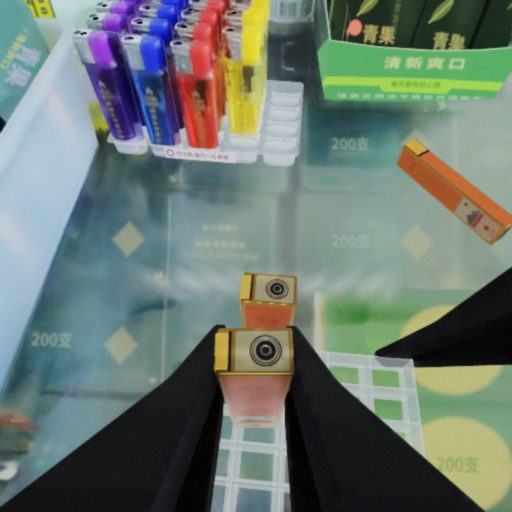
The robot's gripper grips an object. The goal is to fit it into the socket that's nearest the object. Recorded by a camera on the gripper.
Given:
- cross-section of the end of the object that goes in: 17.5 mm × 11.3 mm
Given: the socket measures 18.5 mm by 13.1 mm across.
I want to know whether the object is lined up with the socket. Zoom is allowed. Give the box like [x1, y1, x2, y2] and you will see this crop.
[190, 320, 320, 450]
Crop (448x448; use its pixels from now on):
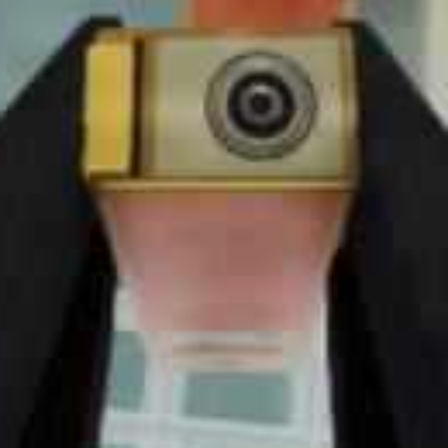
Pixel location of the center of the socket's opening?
x=240, y=364
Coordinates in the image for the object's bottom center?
x=227, y=320
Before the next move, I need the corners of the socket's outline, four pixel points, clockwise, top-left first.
x=171, y=301, x=319, y=315, x=313, y=429, x=159, y=414
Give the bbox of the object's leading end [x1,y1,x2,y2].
[151, 269, 304, 373]
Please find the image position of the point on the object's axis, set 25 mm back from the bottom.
x=226, y=277
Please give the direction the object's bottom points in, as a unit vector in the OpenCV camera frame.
[0.00, 0.51, 0.86]
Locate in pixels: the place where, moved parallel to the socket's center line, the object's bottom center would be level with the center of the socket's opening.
x=226, y=343
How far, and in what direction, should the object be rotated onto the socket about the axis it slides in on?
5.5 degrees clockwise
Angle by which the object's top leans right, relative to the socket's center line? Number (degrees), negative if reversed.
-0.5
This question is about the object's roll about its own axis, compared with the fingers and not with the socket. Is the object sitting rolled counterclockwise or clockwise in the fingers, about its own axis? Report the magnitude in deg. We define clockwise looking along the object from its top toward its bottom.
1.9° counterclockwise
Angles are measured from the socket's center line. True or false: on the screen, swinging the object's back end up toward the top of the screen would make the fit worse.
False
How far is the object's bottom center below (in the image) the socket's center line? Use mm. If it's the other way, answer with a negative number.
-2.4
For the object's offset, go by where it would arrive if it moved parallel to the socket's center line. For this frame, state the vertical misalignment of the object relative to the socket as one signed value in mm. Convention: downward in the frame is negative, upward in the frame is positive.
+2.4 mm
